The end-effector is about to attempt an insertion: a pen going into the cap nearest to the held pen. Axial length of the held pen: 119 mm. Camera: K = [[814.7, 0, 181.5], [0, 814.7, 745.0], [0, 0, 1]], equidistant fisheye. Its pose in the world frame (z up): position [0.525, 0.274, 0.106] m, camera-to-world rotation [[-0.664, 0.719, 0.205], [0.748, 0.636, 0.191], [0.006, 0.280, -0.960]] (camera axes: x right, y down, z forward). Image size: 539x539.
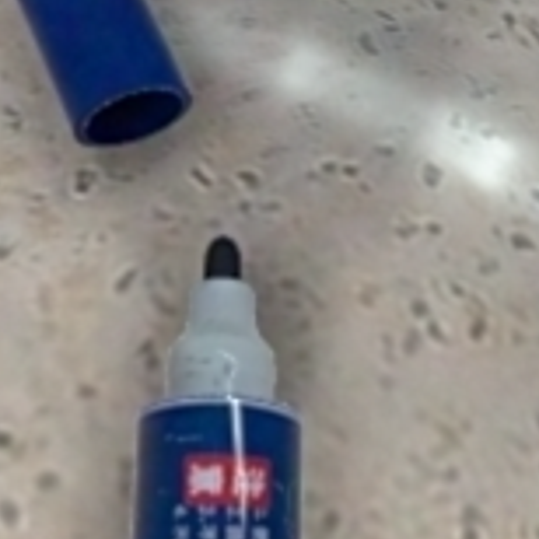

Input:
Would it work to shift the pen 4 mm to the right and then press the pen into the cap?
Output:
Not yet. That move goes the wrong way. Swing the pen's back end 19.3° to the right and 14.1° away from the viewer, pivoting on its leading end. Shift the pen 4 mm to the left. Then slide it straight in.
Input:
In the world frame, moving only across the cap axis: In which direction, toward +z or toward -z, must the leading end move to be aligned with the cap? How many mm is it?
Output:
0 mm
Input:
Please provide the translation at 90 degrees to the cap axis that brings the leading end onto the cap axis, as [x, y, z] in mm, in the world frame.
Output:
[3.8, -2.1, -0.2]
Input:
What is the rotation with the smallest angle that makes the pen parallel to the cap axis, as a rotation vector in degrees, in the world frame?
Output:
[-9, 5, 21]
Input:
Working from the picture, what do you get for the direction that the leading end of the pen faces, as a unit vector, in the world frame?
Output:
[-0.75, -0.63, -0.18]
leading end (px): (223, 236)
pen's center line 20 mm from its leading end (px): (220, 387)
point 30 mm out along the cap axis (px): (219, 324)
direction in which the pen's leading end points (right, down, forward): [0.03, -0.99, -0.10]
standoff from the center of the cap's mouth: 20 mm
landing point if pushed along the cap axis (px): (167, 107)
